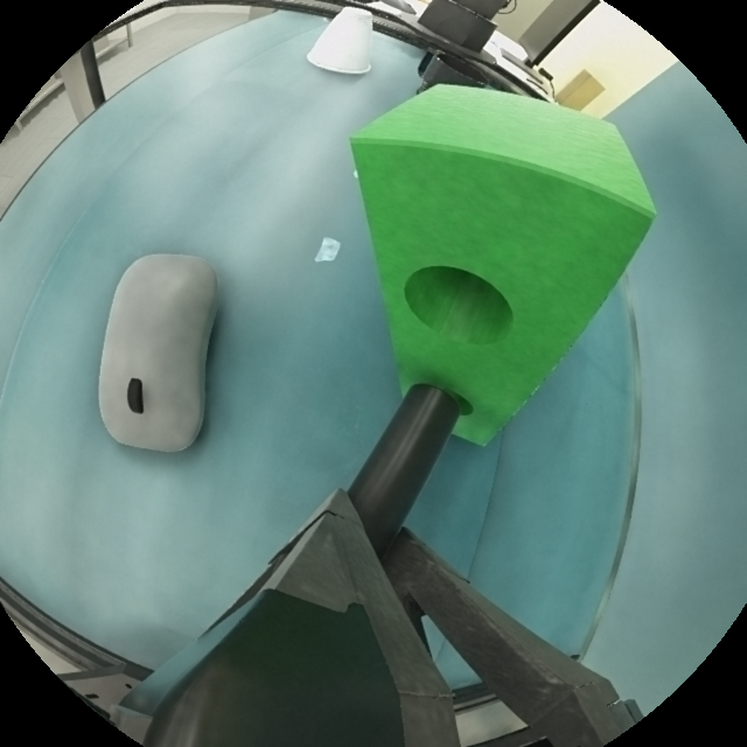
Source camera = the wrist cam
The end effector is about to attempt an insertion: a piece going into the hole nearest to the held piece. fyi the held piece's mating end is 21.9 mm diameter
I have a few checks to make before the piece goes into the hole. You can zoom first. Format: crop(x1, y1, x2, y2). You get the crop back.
crop(300, 340, 580, 620)
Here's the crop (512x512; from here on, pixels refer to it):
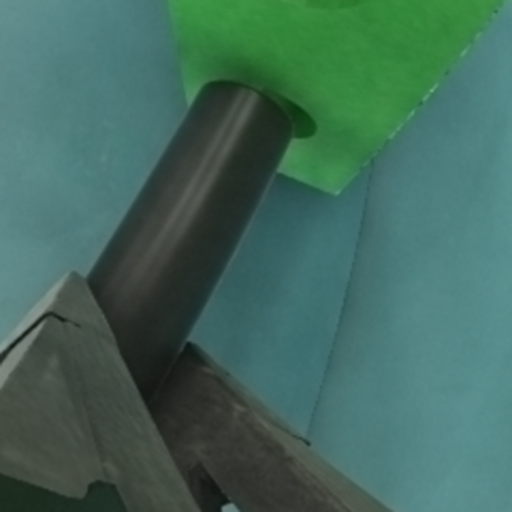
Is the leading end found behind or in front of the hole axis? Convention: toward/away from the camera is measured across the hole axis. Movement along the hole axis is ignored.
In front
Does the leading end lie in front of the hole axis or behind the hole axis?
In front
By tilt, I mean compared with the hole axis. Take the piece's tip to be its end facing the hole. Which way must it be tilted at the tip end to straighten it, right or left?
left
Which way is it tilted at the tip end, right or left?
right
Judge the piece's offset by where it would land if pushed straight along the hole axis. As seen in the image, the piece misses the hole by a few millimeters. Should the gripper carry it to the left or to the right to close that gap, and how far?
To the right, 2.8 mm
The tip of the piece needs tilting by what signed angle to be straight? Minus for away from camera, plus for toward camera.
+7.3°
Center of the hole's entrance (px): (261, 110)
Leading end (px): (247, 111)
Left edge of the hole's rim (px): (207, 86)
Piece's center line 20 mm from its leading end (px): (203, 193)
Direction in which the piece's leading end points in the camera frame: [0.50, -0.76, 0.42]
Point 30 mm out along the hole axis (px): (207, 228)
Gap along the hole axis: 6.1 mm
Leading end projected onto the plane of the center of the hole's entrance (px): (258, 86)
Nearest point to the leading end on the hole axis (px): (251, 133)
